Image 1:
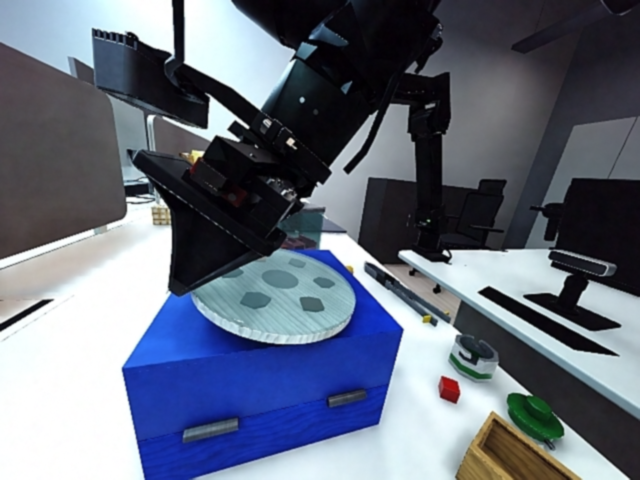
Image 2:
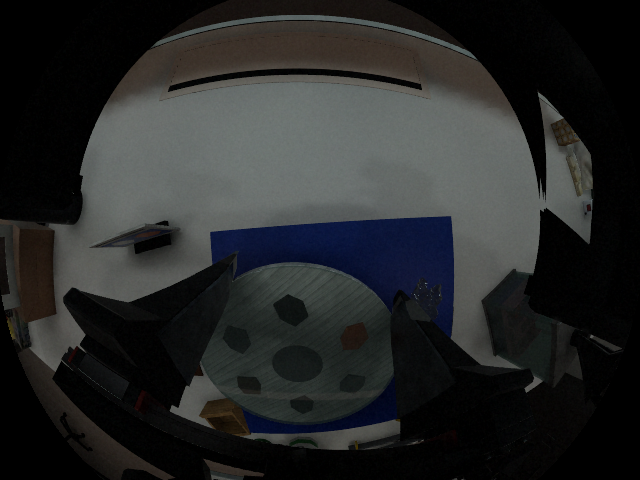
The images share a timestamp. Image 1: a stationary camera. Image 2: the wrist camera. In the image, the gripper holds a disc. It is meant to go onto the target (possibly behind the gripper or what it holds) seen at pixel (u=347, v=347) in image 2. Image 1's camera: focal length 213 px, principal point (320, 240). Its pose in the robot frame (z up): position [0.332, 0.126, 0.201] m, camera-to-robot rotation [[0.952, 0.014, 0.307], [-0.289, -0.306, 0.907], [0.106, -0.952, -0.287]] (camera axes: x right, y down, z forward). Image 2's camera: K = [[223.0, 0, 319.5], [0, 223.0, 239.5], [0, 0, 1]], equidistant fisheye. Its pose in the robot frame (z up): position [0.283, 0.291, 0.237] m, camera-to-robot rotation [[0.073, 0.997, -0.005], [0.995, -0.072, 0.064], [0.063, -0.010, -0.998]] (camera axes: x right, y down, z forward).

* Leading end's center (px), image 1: (278, 285)
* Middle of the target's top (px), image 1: (276, 279)
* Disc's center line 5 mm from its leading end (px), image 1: (280, 279)
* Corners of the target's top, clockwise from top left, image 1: (198, 249), (329, 249), (405, 329), (119, 369)
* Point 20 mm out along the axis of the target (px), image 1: (277, 260)
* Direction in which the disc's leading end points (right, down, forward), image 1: [-0.26, 0.93, 0.26]
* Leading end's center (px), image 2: (297, 358)
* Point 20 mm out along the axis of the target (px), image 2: (353, 362)
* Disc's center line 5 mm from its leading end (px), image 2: (297, 363)
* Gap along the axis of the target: 12.4 mm
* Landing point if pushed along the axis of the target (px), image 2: (298, 349)
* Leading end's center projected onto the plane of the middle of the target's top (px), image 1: (278, 298)
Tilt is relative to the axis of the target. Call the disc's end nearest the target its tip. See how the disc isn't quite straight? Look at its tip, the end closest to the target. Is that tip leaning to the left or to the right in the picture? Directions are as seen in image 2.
Right
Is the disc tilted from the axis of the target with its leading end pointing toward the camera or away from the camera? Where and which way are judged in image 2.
Toward
